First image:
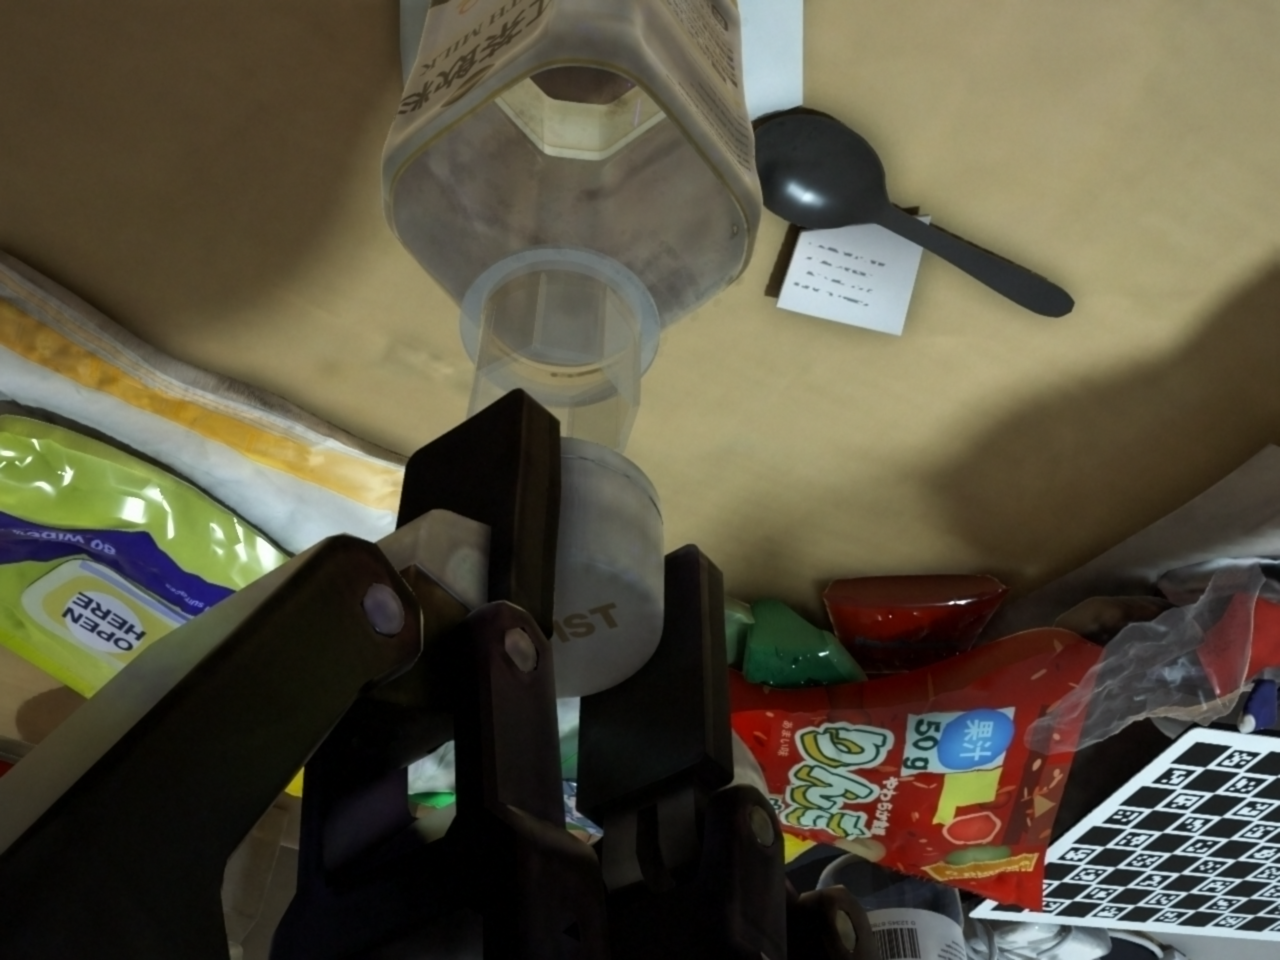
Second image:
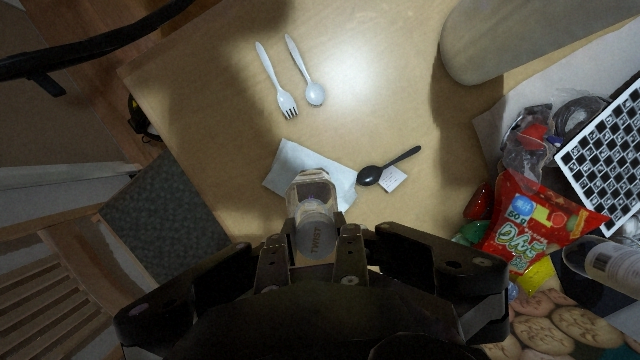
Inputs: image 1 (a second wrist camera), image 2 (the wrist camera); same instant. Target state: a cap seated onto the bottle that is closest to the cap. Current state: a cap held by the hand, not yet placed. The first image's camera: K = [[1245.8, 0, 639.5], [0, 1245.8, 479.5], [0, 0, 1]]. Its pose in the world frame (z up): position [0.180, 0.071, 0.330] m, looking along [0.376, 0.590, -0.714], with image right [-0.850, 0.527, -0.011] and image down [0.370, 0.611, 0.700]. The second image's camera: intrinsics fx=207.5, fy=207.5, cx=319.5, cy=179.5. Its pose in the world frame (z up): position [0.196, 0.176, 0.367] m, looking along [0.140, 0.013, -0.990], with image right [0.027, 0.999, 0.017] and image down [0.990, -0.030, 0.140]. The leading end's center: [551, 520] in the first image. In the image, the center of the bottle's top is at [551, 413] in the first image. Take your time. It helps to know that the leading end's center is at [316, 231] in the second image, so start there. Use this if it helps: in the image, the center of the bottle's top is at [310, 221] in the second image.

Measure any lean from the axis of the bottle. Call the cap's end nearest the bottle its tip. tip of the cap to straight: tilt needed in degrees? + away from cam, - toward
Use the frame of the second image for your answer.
-4°
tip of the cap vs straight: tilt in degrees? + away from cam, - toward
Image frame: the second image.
+4°
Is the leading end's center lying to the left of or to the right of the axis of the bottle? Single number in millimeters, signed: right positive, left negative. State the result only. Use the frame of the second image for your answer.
+5.1
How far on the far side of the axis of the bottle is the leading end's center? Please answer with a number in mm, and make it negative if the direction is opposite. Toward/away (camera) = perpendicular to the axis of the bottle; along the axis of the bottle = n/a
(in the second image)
+1.7
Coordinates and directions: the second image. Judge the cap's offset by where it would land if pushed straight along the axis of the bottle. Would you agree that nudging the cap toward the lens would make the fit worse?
No
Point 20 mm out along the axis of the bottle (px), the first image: [542, 508]
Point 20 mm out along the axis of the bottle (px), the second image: [310, 230]
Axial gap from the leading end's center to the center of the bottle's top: 17.3 mm
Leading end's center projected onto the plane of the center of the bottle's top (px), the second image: [316, 223]
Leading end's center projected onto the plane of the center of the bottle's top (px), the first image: [558, 439]
